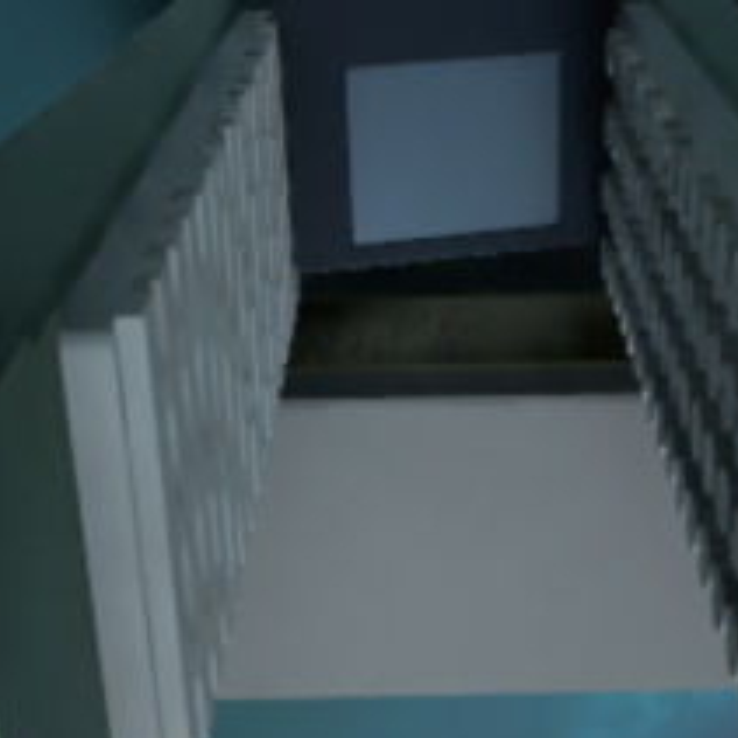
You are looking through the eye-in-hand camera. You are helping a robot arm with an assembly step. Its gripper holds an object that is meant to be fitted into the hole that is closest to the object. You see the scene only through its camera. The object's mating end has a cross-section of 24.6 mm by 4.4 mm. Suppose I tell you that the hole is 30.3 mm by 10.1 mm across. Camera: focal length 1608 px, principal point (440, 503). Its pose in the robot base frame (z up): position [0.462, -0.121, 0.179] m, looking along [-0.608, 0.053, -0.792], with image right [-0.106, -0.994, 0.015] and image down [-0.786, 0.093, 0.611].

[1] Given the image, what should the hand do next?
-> Tilt the object's back end 11° to the near side, pivoting on its leading end. Roll it 15° clockwise, as seen from its back end. Then push it straight in.
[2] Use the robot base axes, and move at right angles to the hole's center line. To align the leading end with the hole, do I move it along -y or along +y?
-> -y
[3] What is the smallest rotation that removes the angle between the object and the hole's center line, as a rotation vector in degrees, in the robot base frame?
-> [-1, -11, -1]
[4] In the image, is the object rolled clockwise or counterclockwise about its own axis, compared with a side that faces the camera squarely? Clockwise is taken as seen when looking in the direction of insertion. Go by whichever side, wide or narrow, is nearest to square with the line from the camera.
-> Counterclockwise
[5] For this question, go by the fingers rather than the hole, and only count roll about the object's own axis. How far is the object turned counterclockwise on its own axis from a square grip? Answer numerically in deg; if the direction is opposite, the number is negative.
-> 15
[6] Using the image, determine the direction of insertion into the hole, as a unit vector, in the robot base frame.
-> [-1.00, 0.10, 0.00]
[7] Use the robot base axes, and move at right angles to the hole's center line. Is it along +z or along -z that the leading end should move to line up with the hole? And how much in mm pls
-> -z, 0.4 mm
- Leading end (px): (450, 248)
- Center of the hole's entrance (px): (459, 329)
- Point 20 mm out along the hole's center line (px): (458, 91)
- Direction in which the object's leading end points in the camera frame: [0.02, 0.90, 0.44]
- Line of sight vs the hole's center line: 59°
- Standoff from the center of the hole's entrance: 7.4 mm
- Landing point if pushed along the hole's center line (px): (450, 331)
